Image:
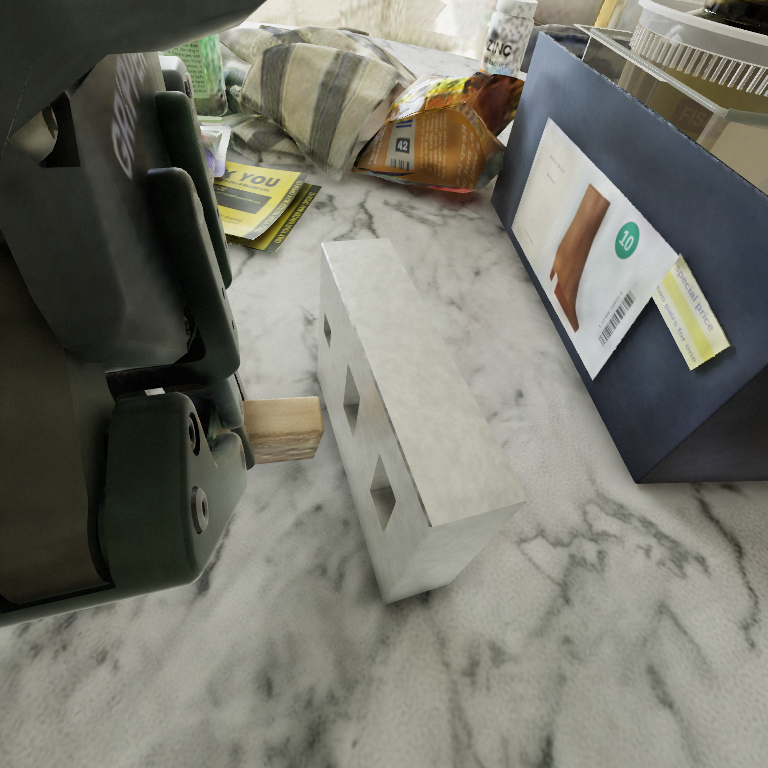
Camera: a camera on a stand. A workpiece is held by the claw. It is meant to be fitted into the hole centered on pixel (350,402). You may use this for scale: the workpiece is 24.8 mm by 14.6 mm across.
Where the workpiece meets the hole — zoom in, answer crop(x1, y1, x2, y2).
crop(200, 310, 410, 520)
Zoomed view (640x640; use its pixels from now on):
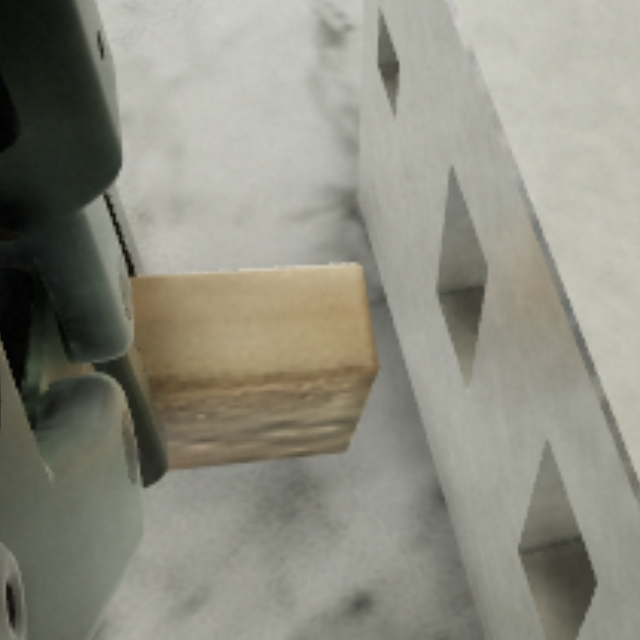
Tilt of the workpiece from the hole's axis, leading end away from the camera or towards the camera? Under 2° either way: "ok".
away
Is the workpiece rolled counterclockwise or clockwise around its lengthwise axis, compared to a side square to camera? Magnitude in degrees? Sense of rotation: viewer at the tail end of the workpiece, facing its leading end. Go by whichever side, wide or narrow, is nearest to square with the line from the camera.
25° counterclockwise
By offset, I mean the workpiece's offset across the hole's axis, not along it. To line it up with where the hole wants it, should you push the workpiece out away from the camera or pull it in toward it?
Pull in
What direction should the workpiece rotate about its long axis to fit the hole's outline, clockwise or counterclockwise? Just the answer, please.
counterclockwise
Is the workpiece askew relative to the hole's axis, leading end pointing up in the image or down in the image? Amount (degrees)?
6° down
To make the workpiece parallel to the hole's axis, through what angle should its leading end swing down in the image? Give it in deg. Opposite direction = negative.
-6
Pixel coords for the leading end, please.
[356, 361]
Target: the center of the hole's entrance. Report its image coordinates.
[459, 281]
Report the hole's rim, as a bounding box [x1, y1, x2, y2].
[435, 159, 488, 395]
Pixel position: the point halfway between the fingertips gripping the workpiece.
[63, 408]
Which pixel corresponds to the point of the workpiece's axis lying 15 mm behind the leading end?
[232, 371]
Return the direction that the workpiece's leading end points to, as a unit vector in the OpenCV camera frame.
[0.94, -0.04, 0.35]
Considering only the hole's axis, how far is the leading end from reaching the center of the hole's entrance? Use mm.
11.6 mm
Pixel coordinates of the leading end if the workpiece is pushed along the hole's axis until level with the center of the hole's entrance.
[447, 343]
